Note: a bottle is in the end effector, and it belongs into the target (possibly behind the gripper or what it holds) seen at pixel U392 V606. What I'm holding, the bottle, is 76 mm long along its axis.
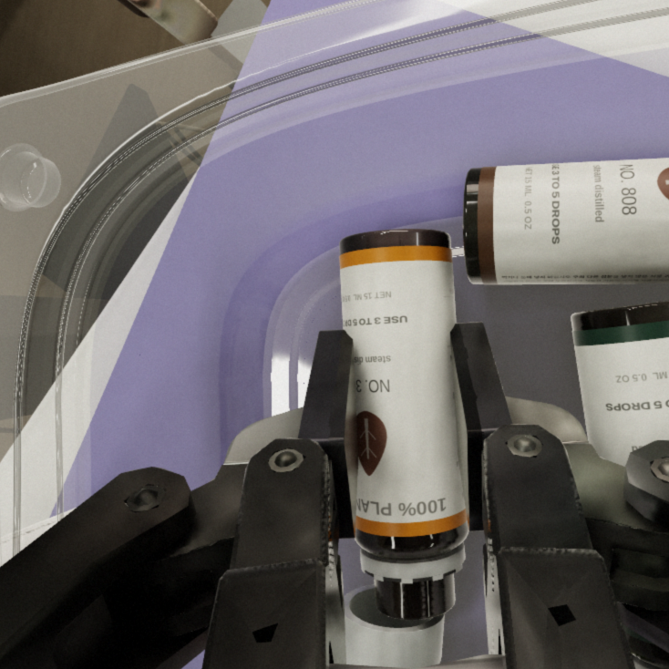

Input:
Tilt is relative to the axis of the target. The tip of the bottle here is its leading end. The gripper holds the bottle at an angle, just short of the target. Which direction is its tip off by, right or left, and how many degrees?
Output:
Right, 7 degrees
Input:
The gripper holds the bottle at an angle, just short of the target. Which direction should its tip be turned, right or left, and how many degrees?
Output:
Left, 7 degrees
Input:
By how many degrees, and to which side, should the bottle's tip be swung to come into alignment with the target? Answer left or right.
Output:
7 degrees, left
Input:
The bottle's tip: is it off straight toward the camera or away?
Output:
Toward, by 2°.
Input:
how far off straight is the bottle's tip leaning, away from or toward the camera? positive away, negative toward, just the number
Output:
-2°
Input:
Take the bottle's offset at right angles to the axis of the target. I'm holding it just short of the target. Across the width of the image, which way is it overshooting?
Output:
To the right.
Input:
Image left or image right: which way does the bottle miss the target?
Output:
Image right
